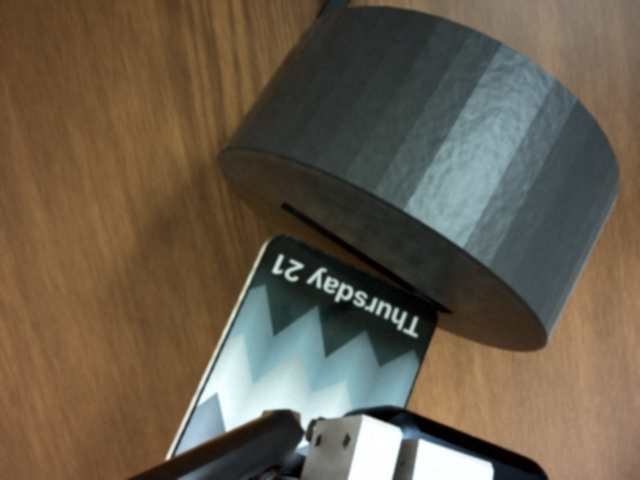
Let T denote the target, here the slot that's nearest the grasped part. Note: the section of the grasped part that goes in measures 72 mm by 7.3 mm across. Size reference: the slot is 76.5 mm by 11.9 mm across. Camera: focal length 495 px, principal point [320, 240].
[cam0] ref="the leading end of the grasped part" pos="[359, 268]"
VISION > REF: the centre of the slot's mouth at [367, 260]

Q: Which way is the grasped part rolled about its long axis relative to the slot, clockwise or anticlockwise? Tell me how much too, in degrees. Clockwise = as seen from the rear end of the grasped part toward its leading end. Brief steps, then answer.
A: Across its leading end, its midline runs from [280, 230] to [434, 303]
Matched to the slot, that would run from [280, 231] to [435, 303]
So it's rolled about 2° clockwise
=> clockwise, 2 degrees
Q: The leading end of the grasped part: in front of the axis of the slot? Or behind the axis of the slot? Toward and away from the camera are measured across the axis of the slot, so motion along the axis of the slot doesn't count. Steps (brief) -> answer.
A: Leading end at [359, 268], slot at [367, 260]
Gap along the axis ≈ 4.7 mm
Pushed straight in, it lands at [366, 257]
Its miss has a component of 1.7 px toward the viewer
Scale that way ≈ 0.58 px/mm
Offset = 1.7 / 0.58 = 2.9 mm
=> in front
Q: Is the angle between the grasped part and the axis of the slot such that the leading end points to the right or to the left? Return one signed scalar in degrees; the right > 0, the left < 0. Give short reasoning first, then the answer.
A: Leading end at [359, 268]
50 mm back along its center line: [306, 397]
If it were straight, that would be at [288, 388]
The difference has a component of 19.7 px to the right
At about 2.87 px/mm, that's 19.7 / 2.87 = 6.9 mm
Its rear end leans asin(6.9 / 50) = 8° that way, so its leading end points to the left
=> -8
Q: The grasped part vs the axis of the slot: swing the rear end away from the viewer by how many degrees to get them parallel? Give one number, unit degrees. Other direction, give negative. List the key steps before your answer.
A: If it were straight, the grasped part would be seen about 79° from end-on
It's seen about 81° from end-on
Its rear end leans 81 - 79 = 2° away from the viewer, so its leading end points toward the viewer
=> -2
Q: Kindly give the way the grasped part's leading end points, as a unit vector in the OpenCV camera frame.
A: [0.39, -0.90, 0.19]
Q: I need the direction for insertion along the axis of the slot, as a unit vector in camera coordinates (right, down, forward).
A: [0.52, -0.83, 0.20]
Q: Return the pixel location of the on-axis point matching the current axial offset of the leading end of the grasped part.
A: [360, 270]
